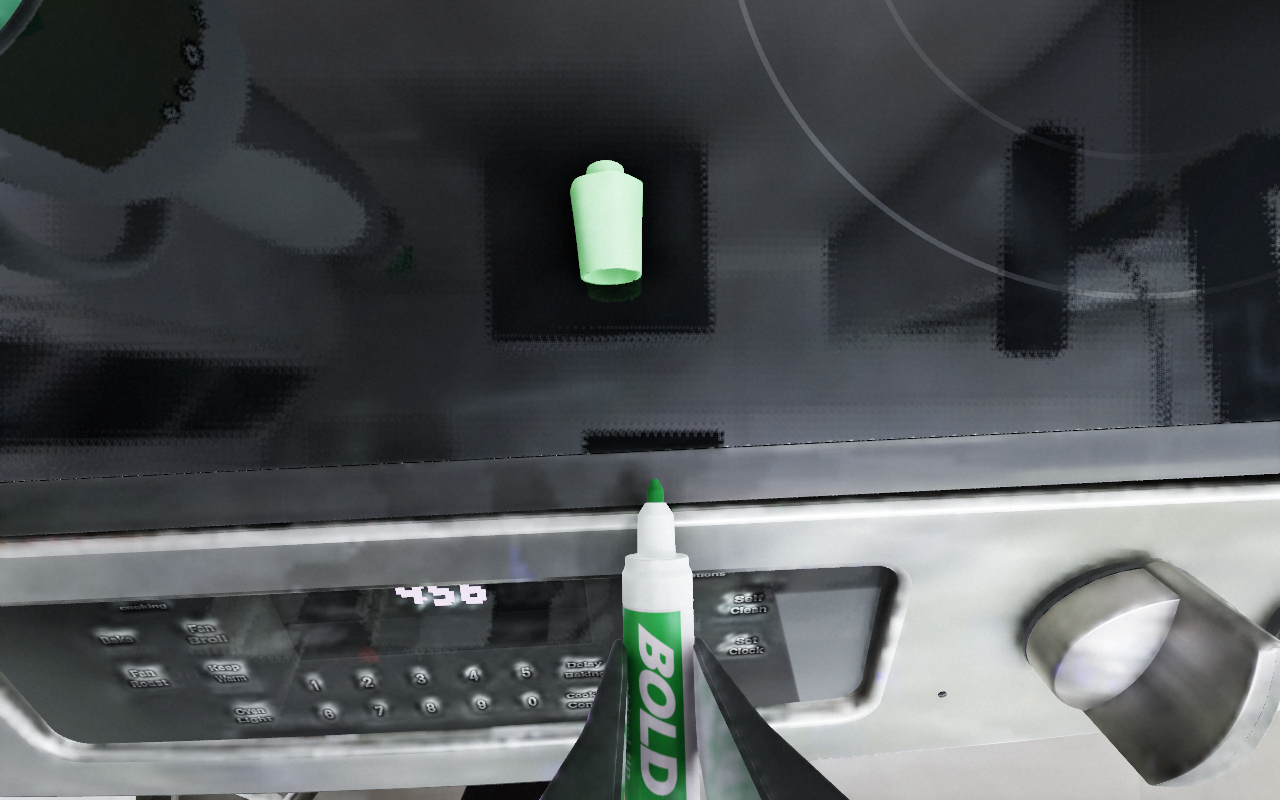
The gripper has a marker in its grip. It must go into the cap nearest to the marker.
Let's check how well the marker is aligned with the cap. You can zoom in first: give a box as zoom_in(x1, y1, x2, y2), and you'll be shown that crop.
zoom_in(400, 120, 840, 560)
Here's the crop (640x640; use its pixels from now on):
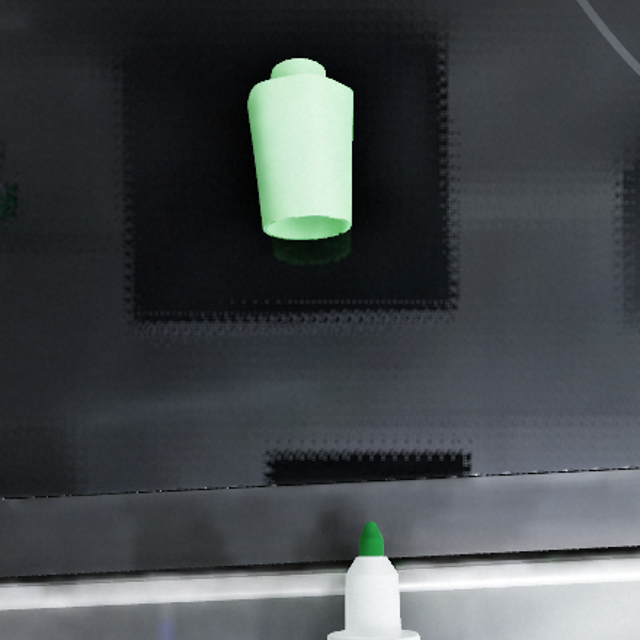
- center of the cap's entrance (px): [307, 228]
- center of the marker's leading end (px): [370, 522]
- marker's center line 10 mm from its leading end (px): [372, 579]
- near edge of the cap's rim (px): [305, 216]
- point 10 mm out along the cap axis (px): [310, 284]
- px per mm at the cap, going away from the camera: 1.6
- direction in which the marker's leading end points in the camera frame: [-0.02, -0.98, 0.20]
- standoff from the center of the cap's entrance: 52.7 mm
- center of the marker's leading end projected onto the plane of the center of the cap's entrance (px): [353, 228]
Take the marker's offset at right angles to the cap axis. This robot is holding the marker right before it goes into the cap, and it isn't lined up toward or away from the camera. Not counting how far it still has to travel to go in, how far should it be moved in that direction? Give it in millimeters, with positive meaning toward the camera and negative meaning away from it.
+1.5 mm
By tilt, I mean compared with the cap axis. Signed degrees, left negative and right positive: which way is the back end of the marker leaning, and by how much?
-2°
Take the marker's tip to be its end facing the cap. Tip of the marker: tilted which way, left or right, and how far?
2° to the right
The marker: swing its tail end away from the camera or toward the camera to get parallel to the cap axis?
away
